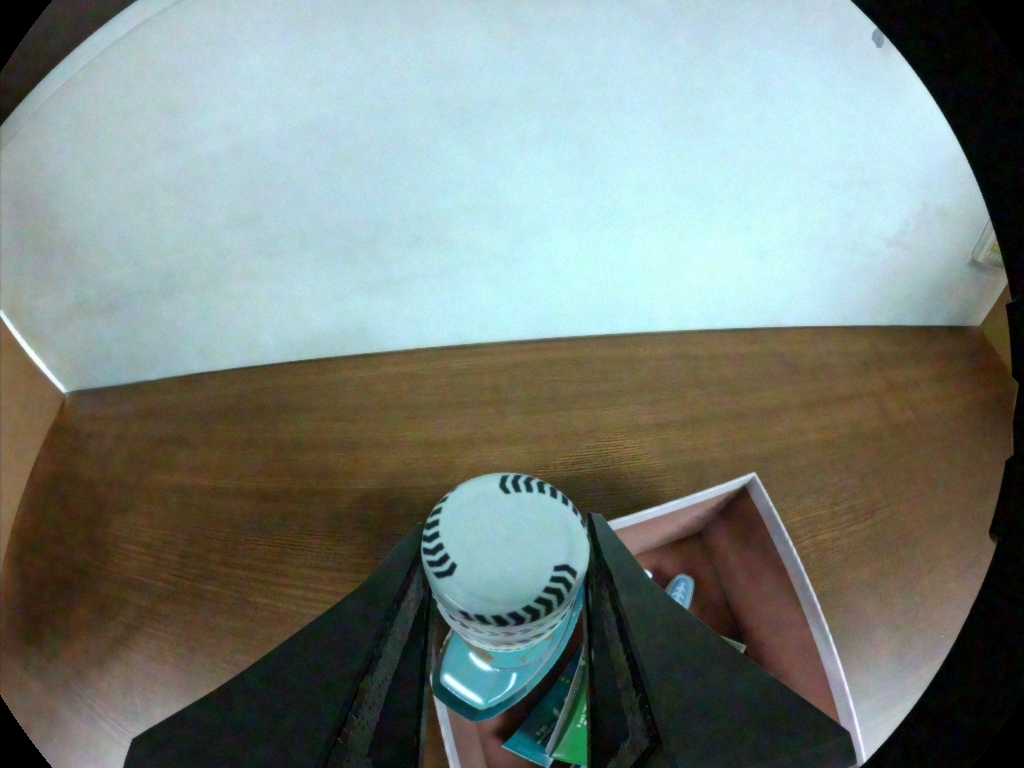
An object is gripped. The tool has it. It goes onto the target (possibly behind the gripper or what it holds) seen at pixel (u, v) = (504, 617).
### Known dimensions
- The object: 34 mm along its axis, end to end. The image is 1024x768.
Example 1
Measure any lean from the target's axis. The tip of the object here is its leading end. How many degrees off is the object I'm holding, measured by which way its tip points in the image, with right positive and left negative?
-4°
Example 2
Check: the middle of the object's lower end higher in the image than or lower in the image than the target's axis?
Higher
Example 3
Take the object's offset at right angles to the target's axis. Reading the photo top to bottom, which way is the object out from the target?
Toward the top
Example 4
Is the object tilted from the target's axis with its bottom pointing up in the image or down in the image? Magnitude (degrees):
Down, 6°
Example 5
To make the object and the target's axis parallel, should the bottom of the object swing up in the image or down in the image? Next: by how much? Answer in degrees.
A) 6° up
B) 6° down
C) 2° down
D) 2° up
A
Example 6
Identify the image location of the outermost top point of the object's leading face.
(503, 533)
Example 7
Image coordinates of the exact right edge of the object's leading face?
(567, 590)
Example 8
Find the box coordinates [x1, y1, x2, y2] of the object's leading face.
[439, 533, 567, 652]
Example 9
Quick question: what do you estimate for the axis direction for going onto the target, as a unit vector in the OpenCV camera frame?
[0.04, 0.62, 0.78]
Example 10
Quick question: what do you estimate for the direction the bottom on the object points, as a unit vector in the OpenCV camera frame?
[-0.03, 0.70, 0.72]
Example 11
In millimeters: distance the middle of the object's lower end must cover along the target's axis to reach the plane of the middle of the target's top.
Hard to tell from nearly end-on: roughly 0 to 8 mm. A side view would help.
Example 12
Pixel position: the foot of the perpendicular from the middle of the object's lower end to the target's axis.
(503, 614)
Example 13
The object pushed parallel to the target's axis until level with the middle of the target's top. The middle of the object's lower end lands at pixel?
(504, 594)
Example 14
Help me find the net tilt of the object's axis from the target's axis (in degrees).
7°
